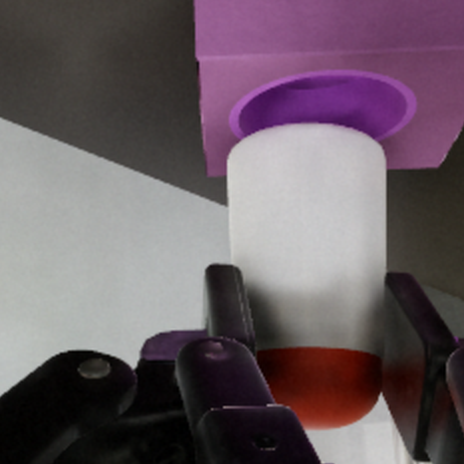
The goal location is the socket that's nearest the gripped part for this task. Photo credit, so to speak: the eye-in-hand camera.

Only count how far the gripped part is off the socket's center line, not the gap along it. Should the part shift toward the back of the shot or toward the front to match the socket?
Toward the front
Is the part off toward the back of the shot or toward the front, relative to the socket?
Toward the back
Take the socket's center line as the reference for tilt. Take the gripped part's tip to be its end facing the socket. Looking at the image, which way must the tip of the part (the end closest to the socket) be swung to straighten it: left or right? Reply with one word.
left
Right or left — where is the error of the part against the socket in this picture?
Left
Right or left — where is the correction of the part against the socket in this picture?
Right
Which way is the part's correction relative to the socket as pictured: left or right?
Right
